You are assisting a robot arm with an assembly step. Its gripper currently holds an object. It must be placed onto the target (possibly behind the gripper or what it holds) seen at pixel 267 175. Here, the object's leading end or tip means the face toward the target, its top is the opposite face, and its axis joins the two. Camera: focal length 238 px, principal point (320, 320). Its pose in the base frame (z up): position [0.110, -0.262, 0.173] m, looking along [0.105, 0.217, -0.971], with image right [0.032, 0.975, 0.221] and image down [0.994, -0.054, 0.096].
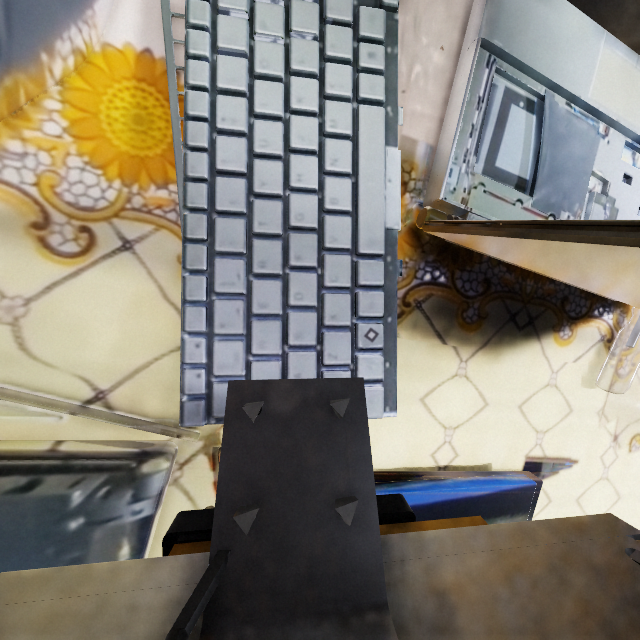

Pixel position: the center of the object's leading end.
(299, 165)

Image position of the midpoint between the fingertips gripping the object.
(294, 441)

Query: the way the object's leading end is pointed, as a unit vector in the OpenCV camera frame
[-0.12, 0.01, 0.99]

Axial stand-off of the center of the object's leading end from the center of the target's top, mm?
45.6 mm

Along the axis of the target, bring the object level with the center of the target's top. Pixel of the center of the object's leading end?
(290, 200)

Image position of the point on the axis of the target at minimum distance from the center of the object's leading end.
(267, 128)

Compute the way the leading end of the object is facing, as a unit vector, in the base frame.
[0.11, 0.10, -0.99]

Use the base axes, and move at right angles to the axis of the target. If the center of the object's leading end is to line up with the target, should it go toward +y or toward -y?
-y

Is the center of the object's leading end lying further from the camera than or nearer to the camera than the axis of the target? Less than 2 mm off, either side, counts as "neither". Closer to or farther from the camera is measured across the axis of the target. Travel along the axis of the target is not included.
Nearer

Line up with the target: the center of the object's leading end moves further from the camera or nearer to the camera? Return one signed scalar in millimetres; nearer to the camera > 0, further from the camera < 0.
-12.9

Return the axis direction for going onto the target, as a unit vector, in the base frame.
[0.00, 0.00, -1.00]

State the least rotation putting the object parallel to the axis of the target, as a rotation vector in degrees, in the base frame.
[-6, 6, 0]

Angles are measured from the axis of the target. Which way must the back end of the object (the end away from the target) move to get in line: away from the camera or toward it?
Toward it

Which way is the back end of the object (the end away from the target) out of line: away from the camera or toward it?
Away from the camera

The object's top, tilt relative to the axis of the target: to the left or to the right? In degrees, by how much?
7° left

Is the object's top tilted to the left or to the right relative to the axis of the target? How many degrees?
7° left

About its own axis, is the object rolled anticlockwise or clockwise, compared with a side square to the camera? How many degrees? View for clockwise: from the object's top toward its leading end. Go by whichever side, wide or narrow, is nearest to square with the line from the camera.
2° anticlockwise

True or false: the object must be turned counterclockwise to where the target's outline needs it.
True

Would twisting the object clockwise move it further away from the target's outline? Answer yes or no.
Yes
